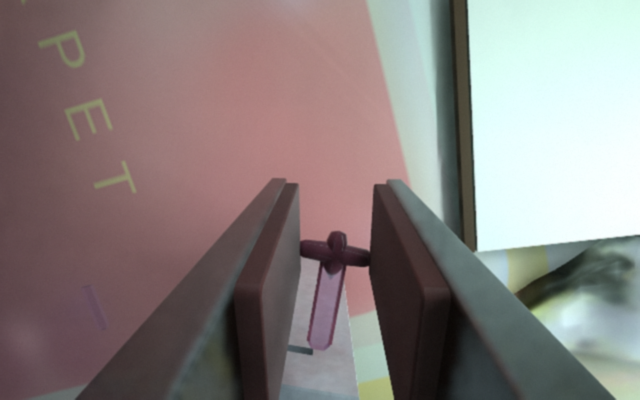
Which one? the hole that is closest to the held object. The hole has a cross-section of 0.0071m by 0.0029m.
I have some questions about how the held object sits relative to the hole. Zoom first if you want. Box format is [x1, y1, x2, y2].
[220, 220, 400, 400]
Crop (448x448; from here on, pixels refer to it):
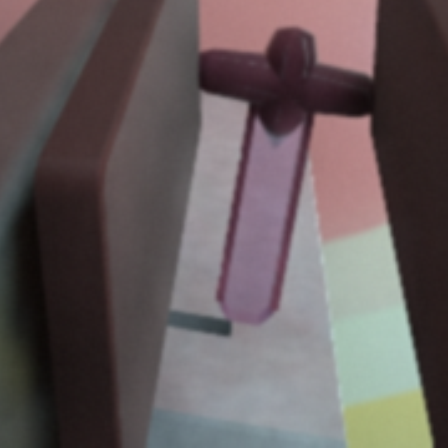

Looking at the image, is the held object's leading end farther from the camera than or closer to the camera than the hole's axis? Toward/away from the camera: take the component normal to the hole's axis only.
Closer

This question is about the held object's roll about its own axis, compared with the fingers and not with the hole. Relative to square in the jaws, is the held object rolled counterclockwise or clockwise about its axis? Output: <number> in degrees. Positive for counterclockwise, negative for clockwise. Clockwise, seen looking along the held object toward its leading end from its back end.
1

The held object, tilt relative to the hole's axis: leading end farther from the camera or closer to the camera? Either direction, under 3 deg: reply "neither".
neither

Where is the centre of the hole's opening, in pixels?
(199, 323)

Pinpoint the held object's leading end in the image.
(243, 317)

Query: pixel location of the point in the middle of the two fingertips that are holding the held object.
(286, 23)

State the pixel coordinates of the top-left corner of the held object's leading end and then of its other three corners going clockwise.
(217, 307), (270, 315), (270, 327), (216, 319)

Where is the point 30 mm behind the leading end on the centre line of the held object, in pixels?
(294, 39)

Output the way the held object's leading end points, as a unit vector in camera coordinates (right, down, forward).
[-0.16, 0.97, 0.16]

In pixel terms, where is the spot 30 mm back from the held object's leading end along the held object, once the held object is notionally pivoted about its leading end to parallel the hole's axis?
(296, 39)

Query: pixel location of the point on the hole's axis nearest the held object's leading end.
(206, 286)

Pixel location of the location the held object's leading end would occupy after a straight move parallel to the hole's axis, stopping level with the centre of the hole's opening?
(236, 355)
